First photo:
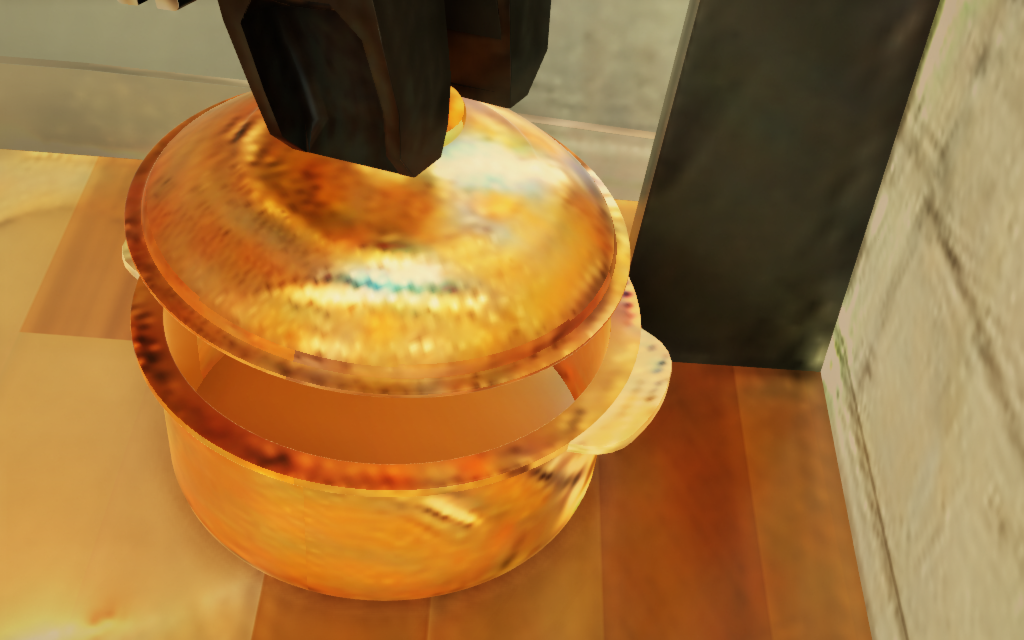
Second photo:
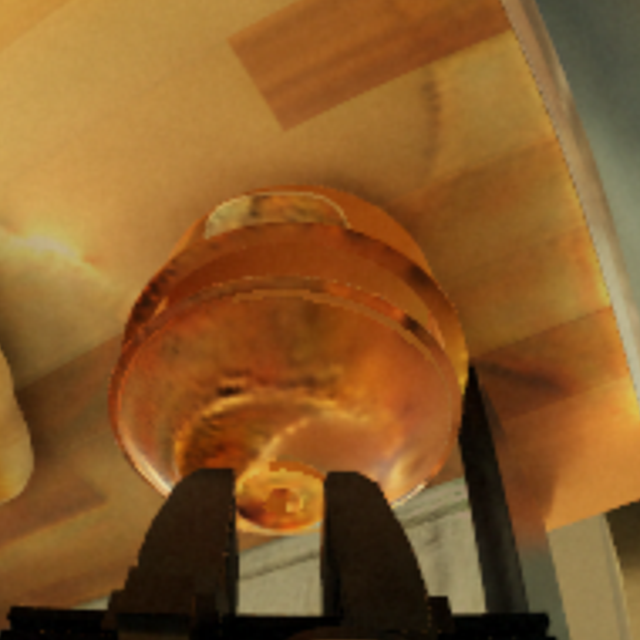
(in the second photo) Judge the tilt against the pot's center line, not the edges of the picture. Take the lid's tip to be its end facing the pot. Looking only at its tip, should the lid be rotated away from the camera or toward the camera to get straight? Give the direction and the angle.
Away from the camera, 4°

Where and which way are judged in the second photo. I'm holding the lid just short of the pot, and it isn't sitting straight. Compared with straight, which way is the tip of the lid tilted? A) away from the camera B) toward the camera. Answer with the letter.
B

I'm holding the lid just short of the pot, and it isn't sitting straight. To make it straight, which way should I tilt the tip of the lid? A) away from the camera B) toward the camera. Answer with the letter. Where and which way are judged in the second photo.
A

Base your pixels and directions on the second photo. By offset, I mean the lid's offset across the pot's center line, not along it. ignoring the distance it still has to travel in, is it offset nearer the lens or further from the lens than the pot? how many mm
nearer the lens, 0.7 mm

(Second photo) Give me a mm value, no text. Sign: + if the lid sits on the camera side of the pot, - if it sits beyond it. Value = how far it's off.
0.7

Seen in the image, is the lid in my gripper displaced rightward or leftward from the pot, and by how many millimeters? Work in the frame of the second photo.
Leftward, 1.3 mm

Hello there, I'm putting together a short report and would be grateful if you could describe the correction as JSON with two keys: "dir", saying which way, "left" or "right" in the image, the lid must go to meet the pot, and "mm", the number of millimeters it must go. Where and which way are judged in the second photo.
{"dir": "right", "mm": 1.3}

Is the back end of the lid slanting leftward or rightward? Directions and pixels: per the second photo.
It slants rightward.

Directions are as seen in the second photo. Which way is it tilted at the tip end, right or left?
left
